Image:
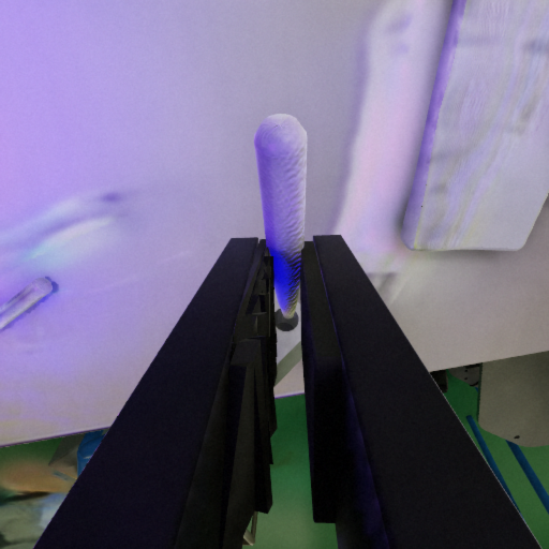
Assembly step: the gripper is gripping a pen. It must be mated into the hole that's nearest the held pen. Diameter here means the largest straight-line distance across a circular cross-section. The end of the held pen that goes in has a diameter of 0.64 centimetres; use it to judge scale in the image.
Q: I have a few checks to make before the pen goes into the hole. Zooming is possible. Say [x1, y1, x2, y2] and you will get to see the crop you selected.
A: [220, 240, 370, 390]
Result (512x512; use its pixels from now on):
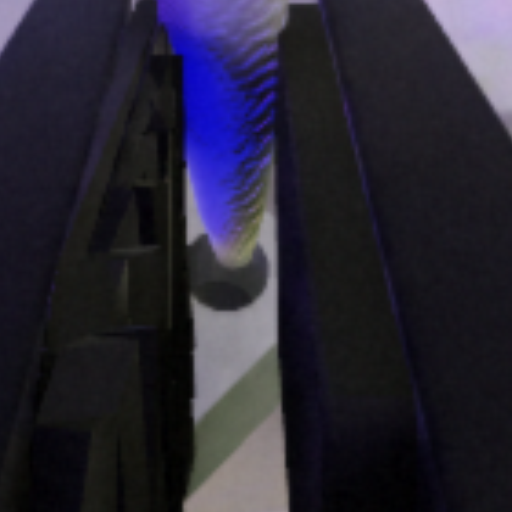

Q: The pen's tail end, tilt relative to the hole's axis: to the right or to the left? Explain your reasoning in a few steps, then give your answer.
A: Leading end at [233, 254]
30 mm back along its center line: [226, 56]
If it were straight, that would be at [260, 87]
The difference has a component of 38.6 px to the left
At about 15.09 px/mm, that's 38.6 / 15.09 = 2.6 mm
Its tail end leans asin(2.6 / 30) = 5° that way, so its leading end points to the right
So: left

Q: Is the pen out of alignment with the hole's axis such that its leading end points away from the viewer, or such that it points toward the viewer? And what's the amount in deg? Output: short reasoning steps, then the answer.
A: If it were straight, the pen would be seen about 22° from end-on
It's seen about 26° from end-on
Its tail end leans 26 - 22 = 4° away from the viewer, so its leading end points toward the viewer
So: toward, 4°

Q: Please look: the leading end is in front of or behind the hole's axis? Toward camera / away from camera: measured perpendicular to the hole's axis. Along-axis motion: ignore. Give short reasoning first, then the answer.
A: Leading end at [233, 254], hole at [225, 269]
Gap along the axis ≈ 16.6 mm
Pushed straight in, it lands at [224, 314]
Its miss has a component of 45.1 px toward the viewer
Scale that way ≈ 9.35 px/mm
Offset = 45.1 / 9.35 = 4.8 mm
So: in front

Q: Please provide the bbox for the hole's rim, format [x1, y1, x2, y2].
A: [181, 228, 269, 311]

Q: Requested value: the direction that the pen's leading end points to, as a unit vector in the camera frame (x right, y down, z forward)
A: [0.05, 0.54, 0.84]
